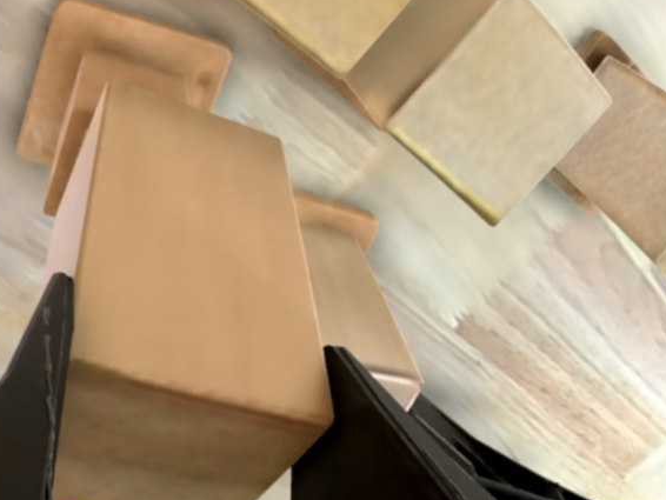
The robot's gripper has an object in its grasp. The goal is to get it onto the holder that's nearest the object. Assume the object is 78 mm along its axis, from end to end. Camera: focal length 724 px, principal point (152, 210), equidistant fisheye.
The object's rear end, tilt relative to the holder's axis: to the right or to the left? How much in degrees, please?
left, 3 deg

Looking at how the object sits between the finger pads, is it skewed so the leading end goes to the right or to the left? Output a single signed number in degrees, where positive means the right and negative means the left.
-1

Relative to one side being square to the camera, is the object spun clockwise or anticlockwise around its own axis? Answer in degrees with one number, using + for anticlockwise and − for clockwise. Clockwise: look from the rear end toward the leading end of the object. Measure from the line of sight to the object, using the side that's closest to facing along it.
-20

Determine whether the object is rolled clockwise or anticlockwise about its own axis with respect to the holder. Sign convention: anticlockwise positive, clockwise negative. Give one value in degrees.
-3

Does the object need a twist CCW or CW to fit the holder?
It needs a 3° twist CCW.

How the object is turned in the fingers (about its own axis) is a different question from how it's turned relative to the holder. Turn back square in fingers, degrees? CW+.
-2°

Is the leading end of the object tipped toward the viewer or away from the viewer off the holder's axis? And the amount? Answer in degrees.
toward, 9 deg

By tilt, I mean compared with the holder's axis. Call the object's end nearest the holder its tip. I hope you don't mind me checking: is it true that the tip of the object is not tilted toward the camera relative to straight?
No

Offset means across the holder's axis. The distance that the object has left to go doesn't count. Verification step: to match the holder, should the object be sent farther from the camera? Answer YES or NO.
YES

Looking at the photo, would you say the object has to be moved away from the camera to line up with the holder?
Yes
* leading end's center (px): (164, 179)
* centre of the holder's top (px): (118, 179)
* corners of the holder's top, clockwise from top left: (72, 105), (199, 142), (159, 246), (40, 215)
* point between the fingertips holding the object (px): (211, 305)
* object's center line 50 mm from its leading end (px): (160, 337)
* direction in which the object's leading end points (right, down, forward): [0.03, -0.62, 0.79]
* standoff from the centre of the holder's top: 6.3 mm
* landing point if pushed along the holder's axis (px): (163, 168)
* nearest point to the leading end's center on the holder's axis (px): (117, 191)
